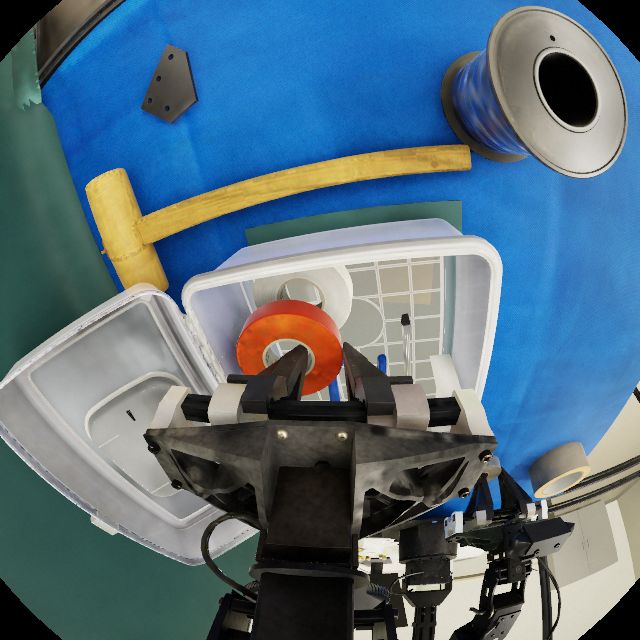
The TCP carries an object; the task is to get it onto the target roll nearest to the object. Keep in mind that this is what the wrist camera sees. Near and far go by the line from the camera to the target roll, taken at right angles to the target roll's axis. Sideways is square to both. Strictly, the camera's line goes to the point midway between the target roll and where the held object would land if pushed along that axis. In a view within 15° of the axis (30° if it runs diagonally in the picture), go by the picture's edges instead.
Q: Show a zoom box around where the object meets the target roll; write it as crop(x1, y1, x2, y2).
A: crop(210, 210, 410, 410)
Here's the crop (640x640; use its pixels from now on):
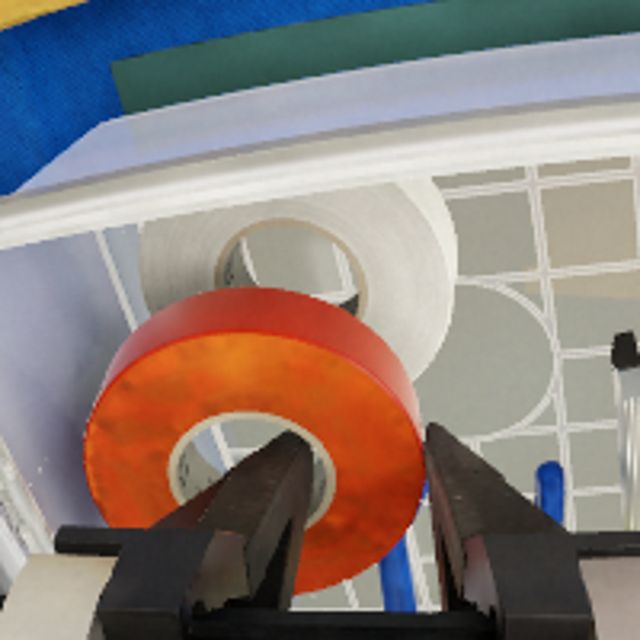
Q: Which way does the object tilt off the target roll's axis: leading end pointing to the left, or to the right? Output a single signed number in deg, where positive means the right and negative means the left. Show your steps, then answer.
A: Leading end at (258, 428)
10 mm back along its center line: (254, 455)
If it were straight, that would be at (248, 456)
The difference has a component of 6.0 px to the right
At about 4.56 px/mm, that's 6.0 / 4.56 = 1.3 mm
Its tail end leans asin(1.3 / 10) = 7° that way, so its leading end points to the left
=> -7
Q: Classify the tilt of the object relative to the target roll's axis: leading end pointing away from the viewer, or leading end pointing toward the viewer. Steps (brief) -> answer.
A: If it were straight, the object would be seen about 42° from end-on
It's seen about 37° from end-on
Its tail end leans 42 - 37 = 5° toward the viewer, so its leading end points away from the viewer
=> Away
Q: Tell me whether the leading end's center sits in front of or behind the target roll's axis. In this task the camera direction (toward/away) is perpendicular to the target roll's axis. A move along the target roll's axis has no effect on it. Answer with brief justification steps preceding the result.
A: Leading end at (258, 428), target roll at (289, 289)
Gap along the axis ≈ 17.7 mm
Pushed straight on, it lands at (275, 383)
Its miss has a component of 92.6 px away from the viewer
Scale that way ≈ 3.47 px/mm
Offset = 92.6 / 3.47 = 26.7 mm
=> Behind
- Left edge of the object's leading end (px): (104, 379)
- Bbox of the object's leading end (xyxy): [101, 285, 419, 544]
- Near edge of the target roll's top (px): (346, 148)
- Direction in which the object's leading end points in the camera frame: [0.00, -0.52, 0.85]
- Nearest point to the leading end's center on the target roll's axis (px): (272, 331)
